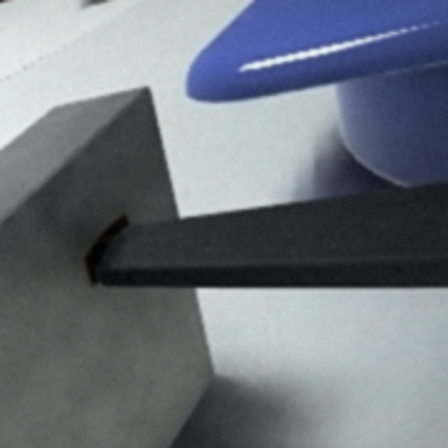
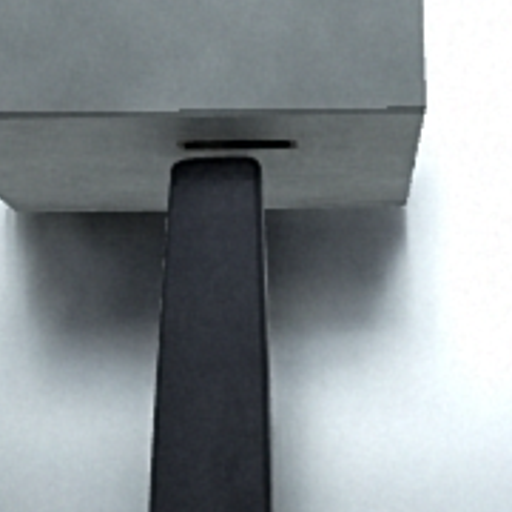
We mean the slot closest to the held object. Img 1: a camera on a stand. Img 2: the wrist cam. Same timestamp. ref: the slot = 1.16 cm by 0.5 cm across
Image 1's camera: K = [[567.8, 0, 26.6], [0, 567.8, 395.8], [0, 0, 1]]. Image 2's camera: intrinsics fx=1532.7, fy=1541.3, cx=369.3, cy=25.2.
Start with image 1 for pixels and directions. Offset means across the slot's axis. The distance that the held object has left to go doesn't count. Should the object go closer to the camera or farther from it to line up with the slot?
Farther

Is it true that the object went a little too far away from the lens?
No

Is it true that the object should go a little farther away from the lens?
Yes

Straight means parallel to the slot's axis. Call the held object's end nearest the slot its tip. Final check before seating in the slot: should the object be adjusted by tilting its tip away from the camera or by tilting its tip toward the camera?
It should be adjusted by tilting its tip 2.2° toward the camera.

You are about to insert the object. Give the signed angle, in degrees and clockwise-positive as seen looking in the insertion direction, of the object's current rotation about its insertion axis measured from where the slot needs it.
-5.2°

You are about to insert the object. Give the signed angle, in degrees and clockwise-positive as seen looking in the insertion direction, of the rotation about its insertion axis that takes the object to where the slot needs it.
+5.2°

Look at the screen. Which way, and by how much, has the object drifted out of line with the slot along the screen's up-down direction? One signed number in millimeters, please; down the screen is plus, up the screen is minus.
+1.0 mm

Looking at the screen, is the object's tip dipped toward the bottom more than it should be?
Yes

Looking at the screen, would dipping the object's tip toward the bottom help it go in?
No
